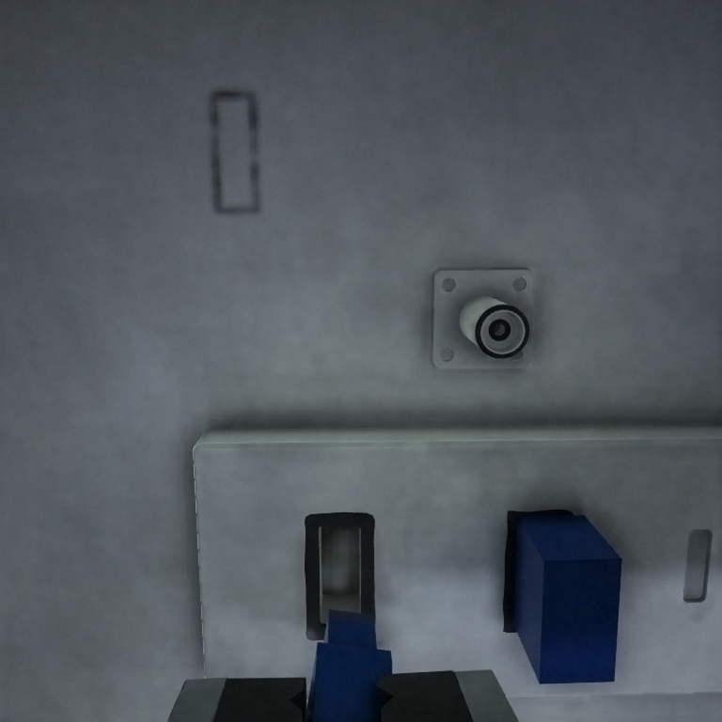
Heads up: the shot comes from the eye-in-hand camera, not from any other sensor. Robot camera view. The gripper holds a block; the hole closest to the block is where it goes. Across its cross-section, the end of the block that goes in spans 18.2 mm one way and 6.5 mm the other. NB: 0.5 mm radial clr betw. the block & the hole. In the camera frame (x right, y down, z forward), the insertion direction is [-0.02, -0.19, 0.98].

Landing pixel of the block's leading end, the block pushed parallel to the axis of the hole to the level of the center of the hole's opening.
[342, 586]
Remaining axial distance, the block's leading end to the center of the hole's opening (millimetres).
23 mm
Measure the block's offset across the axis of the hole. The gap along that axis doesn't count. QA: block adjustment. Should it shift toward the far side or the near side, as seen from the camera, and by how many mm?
Near side, 2 mm
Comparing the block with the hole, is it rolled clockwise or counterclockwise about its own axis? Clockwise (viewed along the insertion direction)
clockwise
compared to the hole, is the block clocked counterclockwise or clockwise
clockwise
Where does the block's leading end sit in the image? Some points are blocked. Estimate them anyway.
[342, 668]
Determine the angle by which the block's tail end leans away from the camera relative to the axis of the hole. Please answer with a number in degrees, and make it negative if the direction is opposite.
1
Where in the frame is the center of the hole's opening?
[340, 577]
